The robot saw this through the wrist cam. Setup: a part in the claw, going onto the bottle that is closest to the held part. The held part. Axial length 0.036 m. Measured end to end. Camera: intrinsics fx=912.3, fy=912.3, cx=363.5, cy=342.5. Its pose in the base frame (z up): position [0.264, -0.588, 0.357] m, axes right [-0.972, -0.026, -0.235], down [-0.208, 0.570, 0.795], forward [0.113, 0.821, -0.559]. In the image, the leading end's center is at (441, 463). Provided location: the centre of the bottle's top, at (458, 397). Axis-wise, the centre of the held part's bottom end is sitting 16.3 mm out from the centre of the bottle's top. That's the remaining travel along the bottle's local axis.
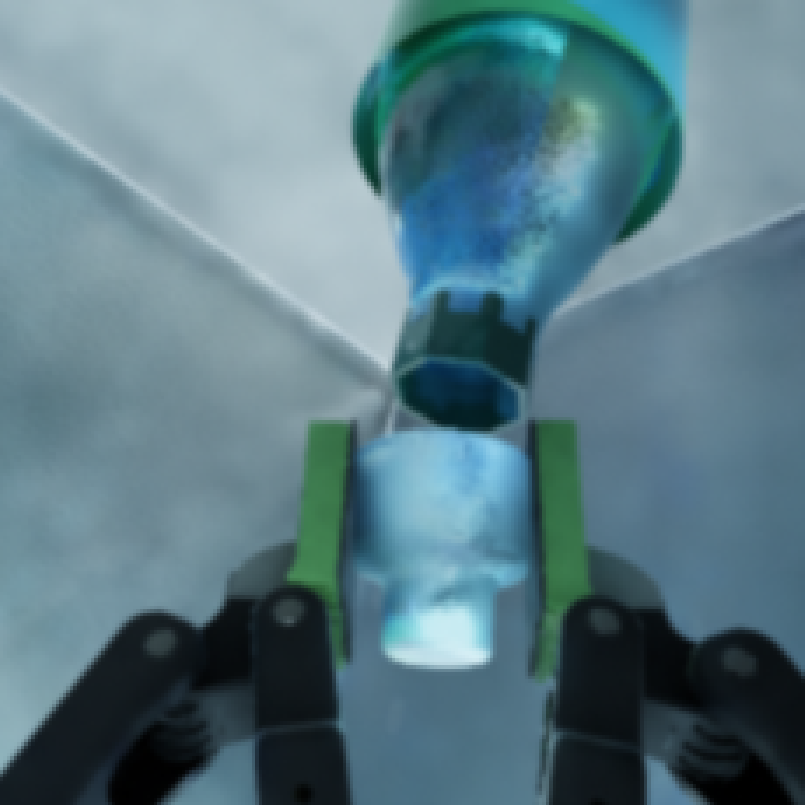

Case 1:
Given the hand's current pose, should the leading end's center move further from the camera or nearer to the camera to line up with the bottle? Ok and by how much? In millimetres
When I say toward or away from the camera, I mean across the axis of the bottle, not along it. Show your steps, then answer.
Leading end at (441, 463), bottle at (458, 397)
Gap along the axis ≈ 16.3 mm
Pushed straight on, it lands at (456, 393)
Its miss has a component of 4.2 px nearer to the camera
Scale that way ≈ 2.64 px/mm
Offset = 4.2 / 2.64 = 1.6 mm
Final answer: 1.6 mm further
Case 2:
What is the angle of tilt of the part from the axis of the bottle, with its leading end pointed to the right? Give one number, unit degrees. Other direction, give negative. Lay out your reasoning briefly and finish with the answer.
Leading end at (441, 463)
30 mm back along its center line: (437, 623)
If it were straight, that would be at (409, 614)
The difference has a component of 30.2 px to the right
At about 5.79 px/mm, that's 30.2 / 5.79 = 5.2 mm
Its rear end leans asin(5.2 / 30) = 10° that way, so its leading end points to the left
Final answer: -10
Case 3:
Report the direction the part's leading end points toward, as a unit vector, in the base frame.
[0.17, -0.09, -0.98]
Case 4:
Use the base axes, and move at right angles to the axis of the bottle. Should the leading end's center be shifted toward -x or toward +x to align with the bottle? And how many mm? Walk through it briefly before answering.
Move to the right ≈ 0.5 mm, along [-1.00, 0.00, 0.00]
Move further from the camera ≈ 1.6 mm, along [0.00, 1.00, 0.00]
x: 0.5 × -1.0 + 1.6 × 0.0 = -0.5 mm
Final answer: 0.5 mm -x
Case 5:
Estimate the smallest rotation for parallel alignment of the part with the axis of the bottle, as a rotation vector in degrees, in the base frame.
[5, 10, 0]
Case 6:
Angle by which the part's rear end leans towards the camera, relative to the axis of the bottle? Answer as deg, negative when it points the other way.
-5
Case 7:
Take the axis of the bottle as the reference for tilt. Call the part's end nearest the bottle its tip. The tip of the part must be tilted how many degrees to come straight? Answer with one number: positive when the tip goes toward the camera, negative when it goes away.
-5°
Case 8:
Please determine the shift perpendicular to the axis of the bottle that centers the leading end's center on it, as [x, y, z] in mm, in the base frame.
[-0.5, 1.6, 0.0]
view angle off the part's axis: 68 degrees
